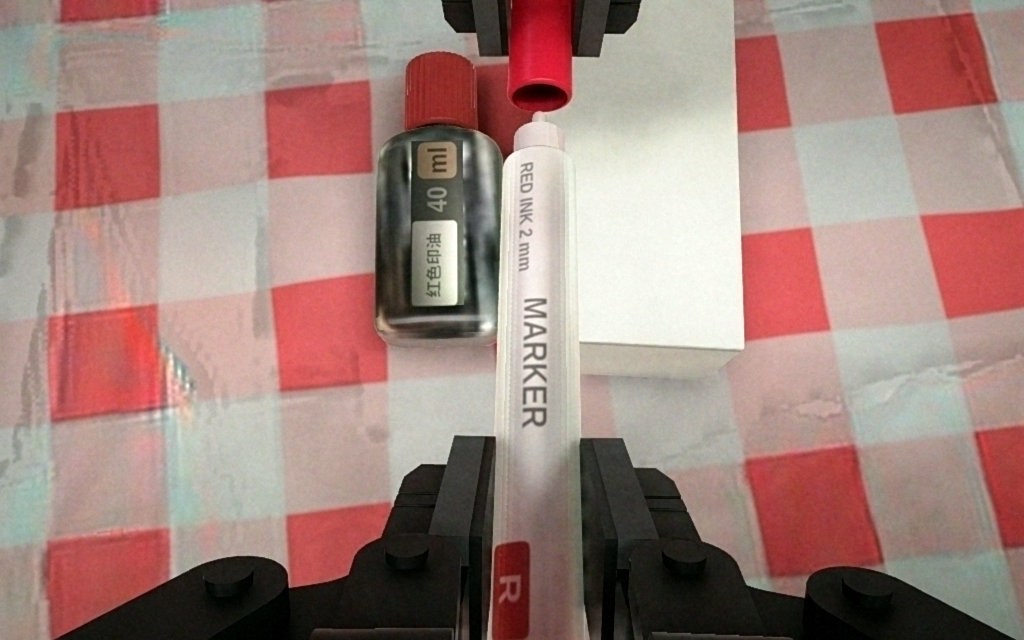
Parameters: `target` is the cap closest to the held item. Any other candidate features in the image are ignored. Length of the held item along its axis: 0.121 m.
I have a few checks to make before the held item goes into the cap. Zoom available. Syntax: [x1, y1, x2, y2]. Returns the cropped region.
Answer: [370, 10, 680, 320]
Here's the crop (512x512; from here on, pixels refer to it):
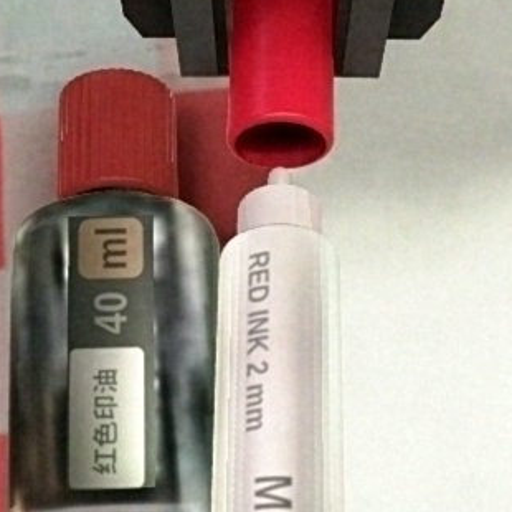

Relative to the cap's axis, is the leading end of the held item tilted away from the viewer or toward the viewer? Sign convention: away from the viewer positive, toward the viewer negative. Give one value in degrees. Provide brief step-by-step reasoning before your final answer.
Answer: If it were straight, the held item would be seen about 62° from end-on
It's seen about 48° from end-on
Its back end leans 62 - 48 = 14° toward the viewer, so its leading end points away from the viewer
Answer: 14

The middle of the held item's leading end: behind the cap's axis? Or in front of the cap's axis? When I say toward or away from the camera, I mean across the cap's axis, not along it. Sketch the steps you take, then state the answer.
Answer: Leading end at (280, 170), cap at (280, 145)
Gap along the axis ≈ 4.6 mm
Pushed straight in, it lands at (280, 137)
Its miss has a component of 8.2 px toward the viewer
Scale that way ≈ 3.9 px/mm
Offset = 8.2 / 3.9 = 2.1 mm
Answer: In front

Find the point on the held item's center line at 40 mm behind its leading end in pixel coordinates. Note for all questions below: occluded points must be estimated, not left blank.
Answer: (278, 440)

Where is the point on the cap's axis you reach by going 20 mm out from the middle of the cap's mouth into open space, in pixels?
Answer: (278, 289)

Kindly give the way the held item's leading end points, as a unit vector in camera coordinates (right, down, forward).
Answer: [0.02, -0.88, 0.47]
